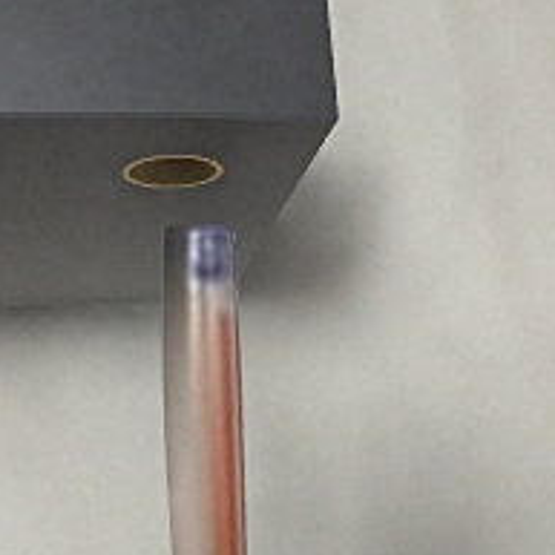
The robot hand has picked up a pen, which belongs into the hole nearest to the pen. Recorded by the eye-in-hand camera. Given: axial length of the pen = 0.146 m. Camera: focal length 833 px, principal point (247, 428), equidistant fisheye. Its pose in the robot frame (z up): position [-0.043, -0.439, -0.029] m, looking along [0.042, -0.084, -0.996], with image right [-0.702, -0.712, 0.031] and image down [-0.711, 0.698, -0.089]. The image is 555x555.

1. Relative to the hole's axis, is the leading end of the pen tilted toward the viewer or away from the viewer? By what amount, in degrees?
10° toward
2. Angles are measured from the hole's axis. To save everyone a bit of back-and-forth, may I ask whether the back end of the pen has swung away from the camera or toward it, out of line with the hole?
Away
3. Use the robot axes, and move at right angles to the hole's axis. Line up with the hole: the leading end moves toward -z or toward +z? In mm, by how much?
0.4 mm +z
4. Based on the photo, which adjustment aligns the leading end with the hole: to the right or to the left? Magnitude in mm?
3.3 mm left
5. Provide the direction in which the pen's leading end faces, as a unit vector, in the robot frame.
[0.73, -0.66, 0.18]
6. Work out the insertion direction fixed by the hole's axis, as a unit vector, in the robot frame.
[0.74, -0.67, 0.00]
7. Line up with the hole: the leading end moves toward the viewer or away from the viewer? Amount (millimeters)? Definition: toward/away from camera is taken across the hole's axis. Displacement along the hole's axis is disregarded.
0.3 mm toward
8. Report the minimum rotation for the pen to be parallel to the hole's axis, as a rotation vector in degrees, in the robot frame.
[7, 8, 0]
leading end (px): (199, 228)
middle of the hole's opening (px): (172, 172)
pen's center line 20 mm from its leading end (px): (203, 380)
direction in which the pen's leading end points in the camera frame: [-0.03, -1.00, -0.09]
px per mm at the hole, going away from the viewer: 2.9
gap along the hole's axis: 8.0 mm
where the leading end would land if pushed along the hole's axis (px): (197, 172)
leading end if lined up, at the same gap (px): (173, 228)
